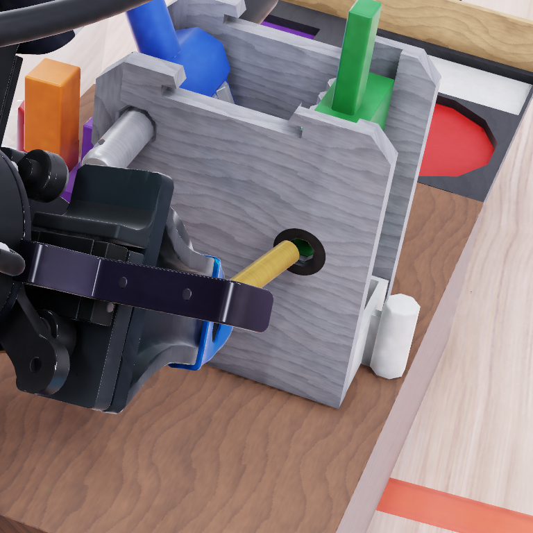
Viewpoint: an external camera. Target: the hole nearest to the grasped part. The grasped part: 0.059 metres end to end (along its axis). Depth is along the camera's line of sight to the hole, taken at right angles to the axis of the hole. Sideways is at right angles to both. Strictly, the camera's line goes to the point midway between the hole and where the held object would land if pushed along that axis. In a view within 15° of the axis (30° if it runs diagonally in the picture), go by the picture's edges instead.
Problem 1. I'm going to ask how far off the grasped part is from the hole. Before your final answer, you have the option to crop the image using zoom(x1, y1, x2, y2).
zoom(230, 200, 340, 310)
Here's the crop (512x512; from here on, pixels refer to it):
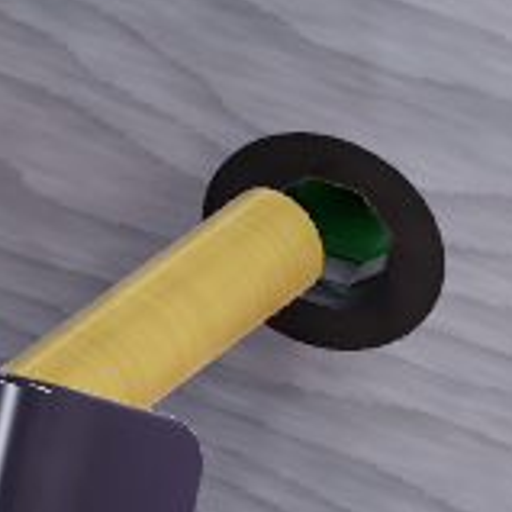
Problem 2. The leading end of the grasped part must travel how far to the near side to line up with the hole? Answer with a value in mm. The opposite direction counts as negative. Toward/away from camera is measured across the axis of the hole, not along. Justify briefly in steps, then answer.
Leading end at (280, 236), hole at (324, 241)
Gap along the axis ≈ 5.6 mm
Pushed straight in, it lands at (308, 194)
Its miss has a component of 30.2 px to the near side
Scale that way ≈ 11.22 px/mm
Offset = 30.2 / 11.22 = 2.7 mm
Answer: -2.7
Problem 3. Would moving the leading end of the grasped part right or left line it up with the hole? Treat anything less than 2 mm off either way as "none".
Right
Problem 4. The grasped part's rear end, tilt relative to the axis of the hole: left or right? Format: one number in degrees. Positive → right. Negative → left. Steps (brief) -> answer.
Leading end at (280, 236)
20 mm back along its center line: (109, 363)
If it were straight, that would be at (178, 392)
The difference has a component of 74.1 px left
At about 14.88 px/mm, that's 74.1 / 14.88 = 5.0 mm
Its rear end leans asin(5.0 / 20) = 14° that way, so its leading end points right
Answer: -14
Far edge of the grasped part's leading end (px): (259, 272)
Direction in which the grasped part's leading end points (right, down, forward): [0.59, -0.43, 0.68]
